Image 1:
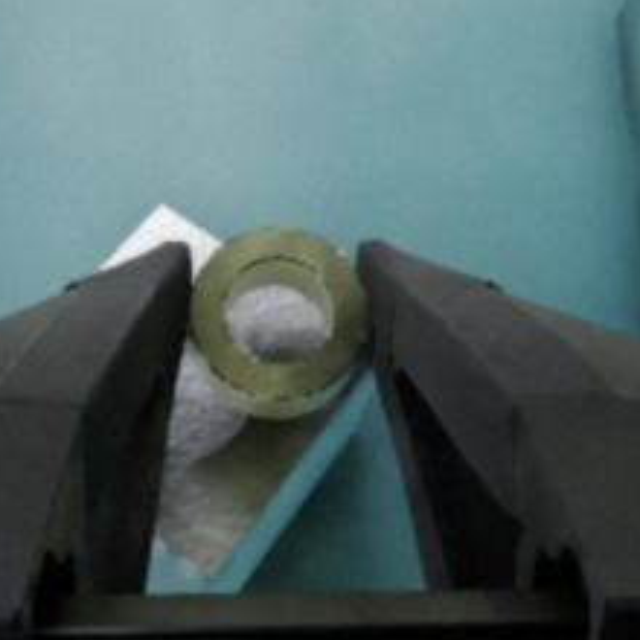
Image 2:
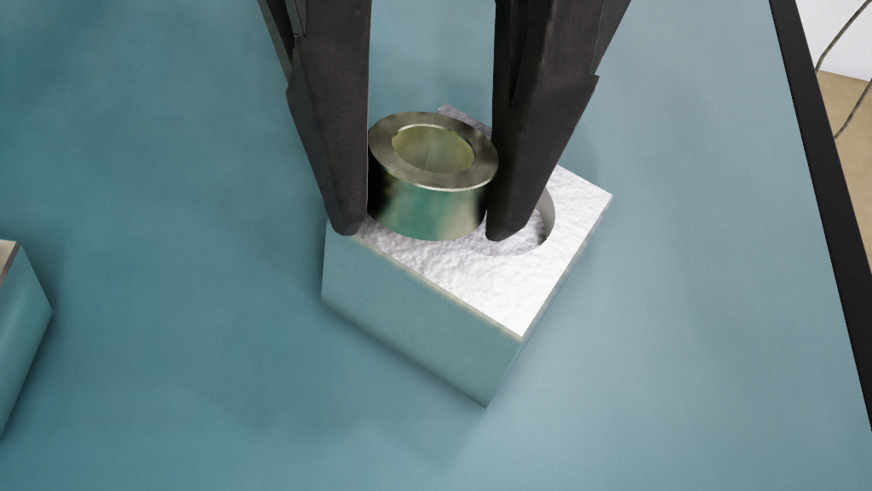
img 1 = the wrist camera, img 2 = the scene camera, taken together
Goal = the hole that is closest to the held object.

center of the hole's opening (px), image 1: (166, 377)
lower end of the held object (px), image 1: (274, 335)
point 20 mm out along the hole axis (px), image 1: (168, 311)
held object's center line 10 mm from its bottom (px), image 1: (278, 314)
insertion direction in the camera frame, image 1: [-0.07, 0.57, 0.82]
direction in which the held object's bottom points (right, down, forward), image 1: [-0.02, 0.39, 0.92]
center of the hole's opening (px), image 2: (491, 203)
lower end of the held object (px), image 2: (422, 199)
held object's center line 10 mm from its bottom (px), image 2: (432, 156)
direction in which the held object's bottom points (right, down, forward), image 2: [-0.19, 0.74, 0.64]
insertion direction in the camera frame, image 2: [-0.17, 0.59, 0.79]
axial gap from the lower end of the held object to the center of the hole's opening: 0.0057 m
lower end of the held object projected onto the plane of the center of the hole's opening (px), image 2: (417, 217)
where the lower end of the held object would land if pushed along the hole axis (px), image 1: (270, 353)
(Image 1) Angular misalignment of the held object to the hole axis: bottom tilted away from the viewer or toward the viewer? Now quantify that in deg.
away, 12°
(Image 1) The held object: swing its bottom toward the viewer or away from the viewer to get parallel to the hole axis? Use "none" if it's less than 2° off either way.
toward
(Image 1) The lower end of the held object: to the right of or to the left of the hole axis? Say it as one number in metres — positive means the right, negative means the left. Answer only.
0.0152
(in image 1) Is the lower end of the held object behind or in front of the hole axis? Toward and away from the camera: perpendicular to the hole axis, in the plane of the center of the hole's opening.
behind
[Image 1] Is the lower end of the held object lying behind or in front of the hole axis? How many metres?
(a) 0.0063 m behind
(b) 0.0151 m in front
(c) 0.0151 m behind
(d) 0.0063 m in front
a
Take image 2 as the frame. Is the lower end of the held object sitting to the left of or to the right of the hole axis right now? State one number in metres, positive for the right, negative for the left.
-0.0135
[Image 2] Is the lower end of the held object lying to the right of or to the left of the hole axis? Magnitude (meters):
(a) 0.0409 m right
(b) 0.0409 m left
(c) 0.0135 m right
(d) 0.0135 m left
d
